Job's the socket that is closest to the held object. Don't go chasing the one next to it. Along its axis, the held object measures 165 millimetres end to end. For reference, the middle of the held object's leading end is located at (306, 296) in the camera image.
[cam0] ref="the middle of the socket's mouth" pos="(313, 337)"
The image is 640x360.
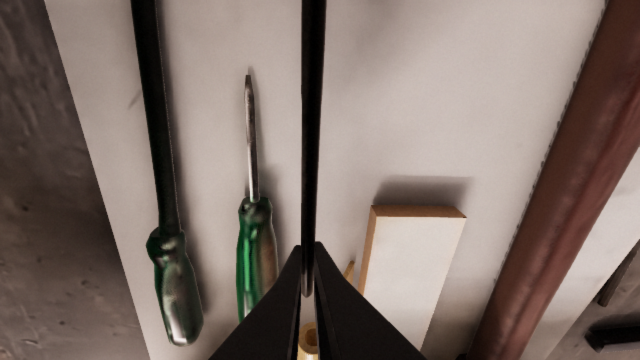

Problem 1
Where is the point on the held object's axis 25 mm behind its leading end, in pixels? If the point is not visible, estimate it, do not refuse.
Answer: (307, 263)
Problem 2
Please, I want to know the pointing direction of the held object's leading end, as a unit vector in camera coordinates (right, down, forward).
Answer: [-0.04, 0.87, 0.48]
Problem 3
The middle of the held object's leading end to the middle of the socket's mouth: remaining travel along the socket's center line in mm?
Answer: 21.9 mm
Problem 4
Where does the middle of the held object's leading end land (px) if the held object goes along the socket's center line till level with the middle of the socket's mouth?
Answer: (306, 324)
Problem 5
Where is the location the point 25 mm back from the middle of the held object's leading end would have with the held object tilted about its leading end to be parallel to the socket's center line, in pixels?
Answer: (307, 259)
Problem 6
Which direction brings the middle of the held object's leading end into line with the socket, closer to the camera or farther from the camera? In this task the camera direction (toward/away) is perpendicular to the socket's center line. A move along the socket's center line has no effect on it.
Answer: Closer
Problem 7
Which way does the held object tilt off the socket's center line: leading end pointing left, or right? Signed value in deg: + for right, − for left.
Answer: 0
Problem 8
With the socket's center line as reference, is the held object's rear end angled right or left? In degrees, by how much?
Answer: 0 degrees
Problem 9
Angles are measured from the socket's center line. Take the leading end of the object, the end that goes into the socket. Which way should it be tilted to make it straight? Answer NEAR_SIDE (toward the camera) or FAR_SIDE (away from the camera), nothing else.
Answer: NEAR_SIDE
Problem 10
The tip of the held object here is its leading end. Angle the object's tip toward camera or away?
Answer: toward
